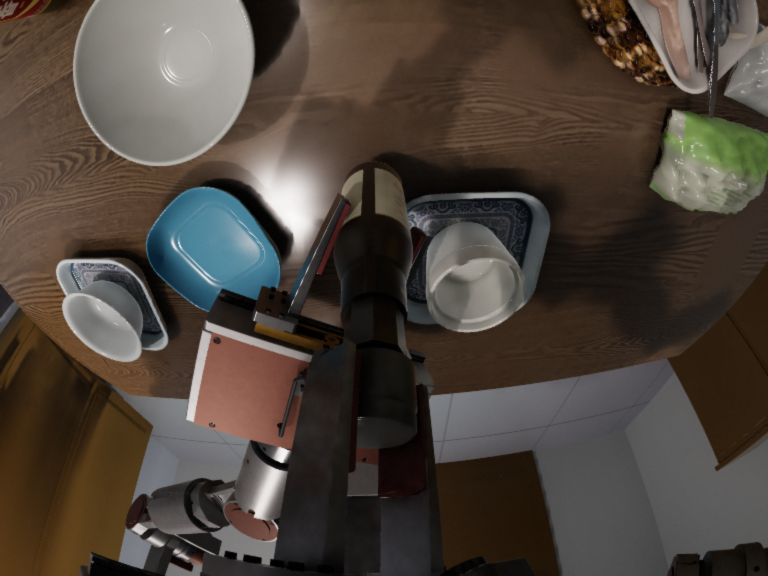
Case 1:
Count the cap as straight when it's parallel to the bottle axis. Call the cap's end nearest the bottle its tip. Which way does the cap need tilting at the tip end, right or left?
Left
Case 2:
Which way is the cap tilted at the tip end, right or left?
Right
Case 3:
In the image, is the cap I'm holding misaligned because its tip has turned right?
Yes
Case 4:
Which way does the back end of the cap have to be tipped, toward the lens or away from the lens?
Toward the lens
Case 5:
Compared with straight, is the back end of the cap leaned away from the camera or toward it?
Away from the camera
